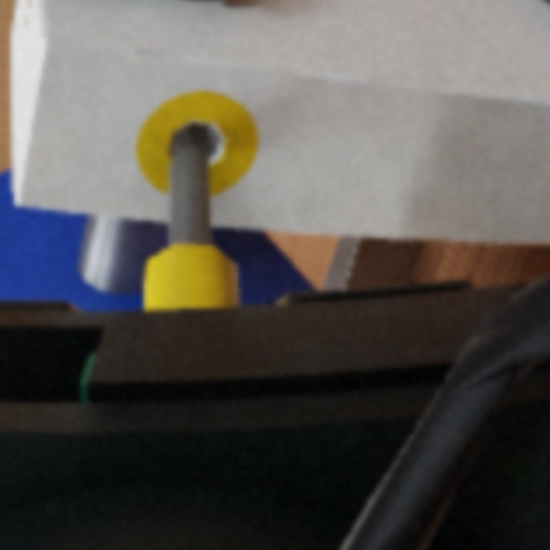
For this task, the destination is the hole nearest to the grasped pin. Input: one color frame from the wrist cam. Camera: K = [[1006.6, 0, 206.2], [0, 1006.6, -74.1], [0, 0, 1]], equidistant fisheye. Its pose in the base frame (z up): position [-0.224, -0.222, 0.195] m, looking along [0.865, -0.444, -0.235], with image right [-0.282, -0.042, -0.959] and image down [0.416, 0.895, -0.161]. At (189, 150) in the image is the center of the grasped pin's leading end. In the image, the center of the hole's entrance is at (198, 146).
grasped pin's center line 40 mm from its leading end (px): (190, 289)
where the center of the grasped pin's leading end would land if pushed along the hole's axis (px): (188, 147)
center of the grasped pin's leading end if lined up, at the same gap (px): (199, 149)

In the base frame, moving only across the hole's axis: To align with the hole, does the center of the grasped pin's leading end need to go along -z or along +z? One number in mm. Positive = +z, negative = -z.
-2.0

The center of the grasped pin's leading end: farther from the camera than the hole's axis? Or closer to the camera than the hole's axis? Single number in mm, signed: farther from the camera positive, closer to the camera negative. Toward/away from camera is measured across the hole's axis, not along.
-0.6

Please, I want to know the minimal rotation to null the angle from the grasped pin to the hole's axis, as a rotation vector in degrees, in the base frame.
[-5, -5, 11]

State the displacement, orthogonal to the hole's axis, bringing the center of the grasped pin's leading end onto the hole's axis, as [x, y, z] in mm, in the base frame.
[-0.3, -0.3, -2.0]

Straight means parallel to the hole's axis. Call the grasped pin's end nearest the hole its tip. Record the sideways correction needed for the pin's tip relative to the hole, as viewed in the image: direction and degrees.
Left, 12°

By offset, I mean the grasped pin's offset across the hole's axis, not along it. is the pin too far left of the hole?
yes

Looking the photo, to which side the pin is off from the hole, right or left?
Left

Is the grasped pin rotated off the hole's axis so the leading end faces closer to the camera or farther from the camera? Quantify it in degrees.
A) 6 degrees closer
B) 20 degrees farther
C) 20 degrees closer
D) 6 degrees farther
A

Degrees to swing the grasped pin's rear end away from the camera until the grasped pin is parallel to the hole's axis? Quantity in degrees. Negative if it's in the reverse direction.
-6
